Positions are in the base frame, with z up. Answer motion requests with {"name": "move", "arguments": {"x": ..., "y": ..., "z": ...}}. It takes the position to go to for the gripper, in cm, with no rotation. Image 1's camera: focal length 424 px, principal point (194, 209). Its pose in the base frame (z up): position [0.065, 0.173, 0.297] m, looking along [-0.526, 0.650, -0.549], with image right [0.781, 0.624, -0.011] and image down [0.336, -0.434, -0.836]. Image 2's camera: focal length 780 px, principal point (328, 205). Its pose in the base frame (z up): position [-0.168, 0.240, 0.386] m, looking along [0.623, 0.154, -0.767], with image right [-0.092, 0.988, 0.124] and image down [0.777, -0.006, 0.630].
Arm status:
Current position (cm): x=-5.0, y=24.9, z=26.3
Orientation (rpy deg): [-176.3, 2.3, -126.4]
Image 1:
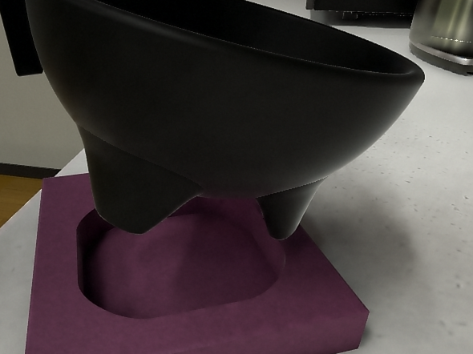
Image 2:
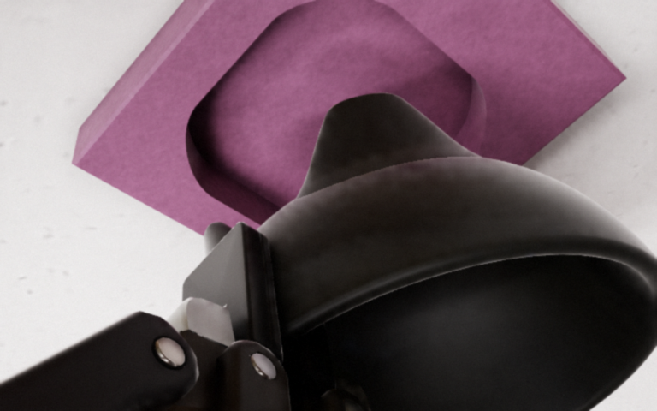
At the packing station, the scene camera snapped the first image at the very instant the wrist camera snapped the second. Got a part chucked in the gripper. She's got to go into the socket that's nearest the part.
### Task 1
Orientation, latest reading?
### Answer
[-176.3, 2.3, -126.4]

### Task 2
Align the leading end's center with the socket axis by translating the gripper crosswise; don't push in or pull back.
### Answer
{"name": "move", "arguments": {"x": -5.5, "y": 24.7, "z": 26.3}}

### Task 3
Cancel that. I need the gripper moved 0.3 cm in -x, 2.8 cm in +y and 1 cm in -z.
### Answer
{"name": "move", "arguments": {"x": -5.3, "y": 27.7, "z": 25.3}}
